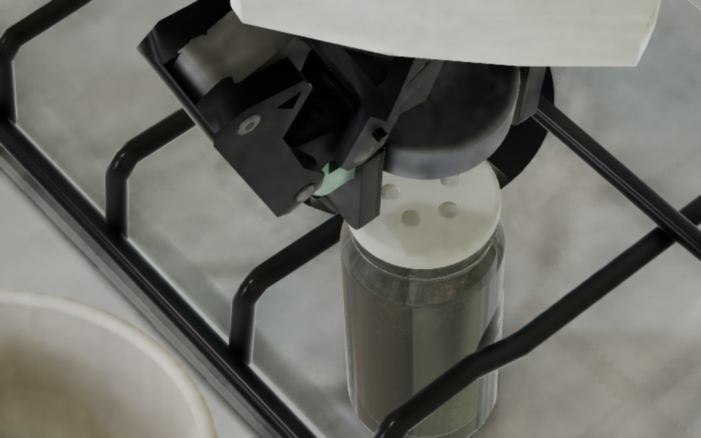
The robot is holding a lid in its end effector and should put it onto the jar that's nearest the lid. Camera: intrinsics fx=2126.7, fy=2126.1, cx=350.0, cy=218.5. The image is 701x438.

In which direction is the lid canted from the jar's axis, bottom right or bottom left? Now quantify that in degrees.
4° left

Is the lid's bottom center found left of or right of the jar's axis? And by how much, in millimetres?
0.2 mm right

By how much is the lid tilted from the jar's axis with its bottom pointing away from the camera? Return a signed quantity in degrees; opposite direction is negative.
9

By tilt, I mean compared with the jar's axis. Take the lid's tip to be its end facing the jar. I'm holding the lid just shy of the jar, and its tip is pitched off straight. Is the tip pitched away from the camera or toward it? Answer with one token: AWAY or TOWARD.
AWAY

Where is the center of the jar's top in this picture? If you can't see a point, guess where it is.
[422, 193]

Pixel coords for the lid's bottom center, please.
[422, 99]

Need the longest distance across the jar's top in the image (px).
154

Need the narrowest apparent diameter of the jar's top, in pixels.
123

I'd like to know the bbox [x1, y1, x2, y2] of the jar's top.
[345, 133, 499, 256]

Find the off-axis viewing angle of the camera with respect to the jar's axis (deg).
37

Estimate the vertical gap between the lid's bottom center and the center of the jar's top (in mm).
36.5

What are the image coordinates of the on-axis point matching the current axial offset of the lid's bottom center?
[421, 101]

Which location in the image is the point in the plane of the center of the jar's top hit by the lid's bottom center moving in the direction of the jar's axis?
[423, 192]
